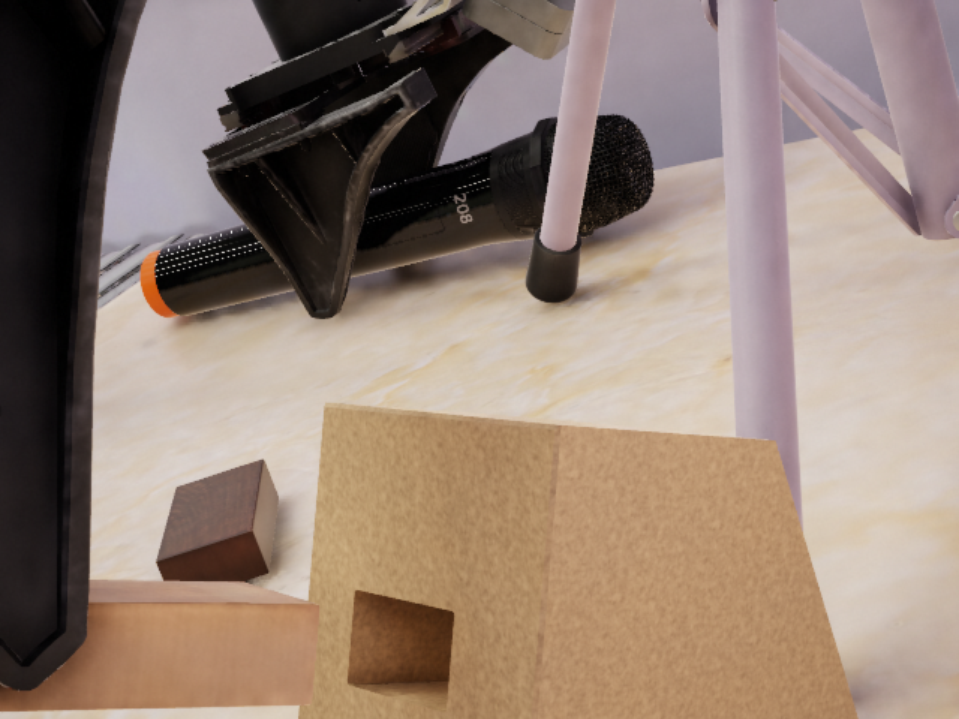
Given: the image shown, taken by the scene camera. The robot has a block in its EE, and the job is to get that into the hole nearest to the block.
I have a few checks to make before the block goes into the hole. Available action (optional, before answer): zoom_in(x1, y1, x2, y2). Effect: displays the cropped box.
zoom_in(10, 149, 580, 719)
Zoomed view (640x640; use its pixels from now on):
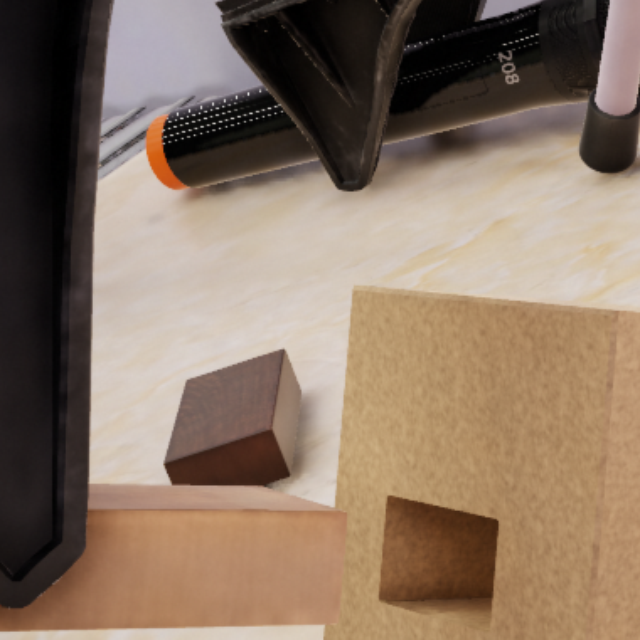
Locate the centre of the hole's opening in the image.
(436, 561)
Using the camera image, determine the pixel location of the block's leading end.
(301, 553)
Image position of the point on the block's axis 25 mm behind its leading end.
(123, 553)
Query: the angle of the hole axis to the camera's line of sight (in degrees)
53°
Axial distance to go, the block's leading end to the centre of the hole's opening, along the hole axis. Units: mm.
22 mm
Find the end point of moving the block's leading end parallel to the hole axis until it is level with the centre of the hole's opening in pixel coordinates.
(437, 550)
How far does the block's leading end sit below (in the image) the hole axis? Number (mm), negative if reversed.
-2
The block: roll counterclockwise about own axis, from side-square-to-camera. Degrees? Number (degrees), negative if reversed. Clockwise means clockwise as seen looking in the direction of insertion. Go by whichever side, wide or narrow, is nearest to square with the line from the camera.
-9
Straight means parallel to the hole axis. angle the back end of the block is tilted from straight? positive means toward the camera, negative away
-7°
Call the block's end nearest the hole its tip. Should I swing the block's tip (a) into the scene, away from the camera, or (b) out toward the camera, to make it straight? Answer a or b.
a
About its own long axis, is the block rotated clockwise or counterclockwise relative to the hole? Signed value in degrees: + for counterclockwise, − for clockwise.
0
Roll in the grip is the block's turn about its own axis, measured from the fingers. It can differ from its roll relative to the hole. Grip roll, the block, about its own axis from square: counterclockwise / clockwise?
clockwise
